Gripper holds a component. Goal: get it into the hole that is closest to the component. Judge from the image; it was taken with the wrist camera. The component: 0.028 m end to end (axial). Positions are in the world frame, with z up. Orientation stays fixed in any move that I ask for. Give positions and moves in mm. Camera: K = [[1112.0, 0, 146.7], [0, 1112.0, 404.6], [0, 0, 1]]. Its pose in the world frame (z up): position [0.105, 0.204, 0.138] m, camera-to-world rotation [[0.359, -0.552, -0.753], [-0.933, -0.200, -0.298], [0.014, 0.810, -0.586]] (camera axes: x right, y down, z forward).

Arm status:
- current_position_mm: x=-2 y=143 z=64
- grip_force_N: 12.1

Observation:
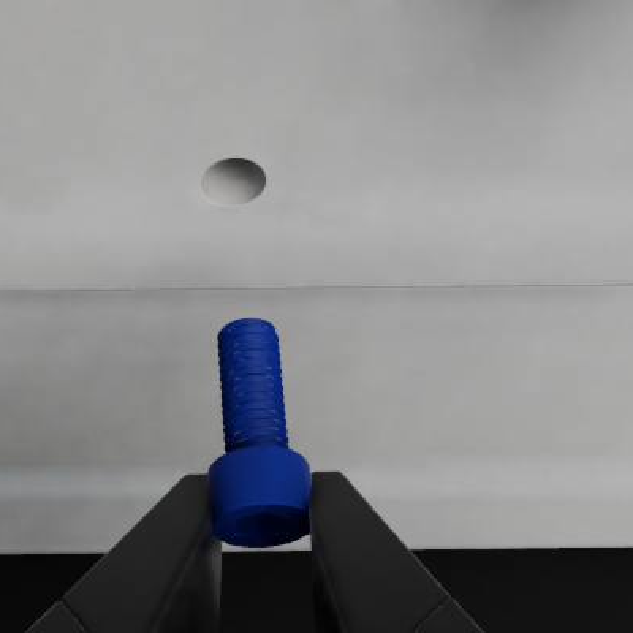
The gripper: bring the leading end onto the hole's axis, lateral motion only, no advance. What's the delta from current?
x=5 y=3 z=0
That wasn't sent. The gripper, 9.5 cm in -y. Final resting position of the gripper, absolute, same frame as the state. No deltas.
x=-2 y=48 z=64
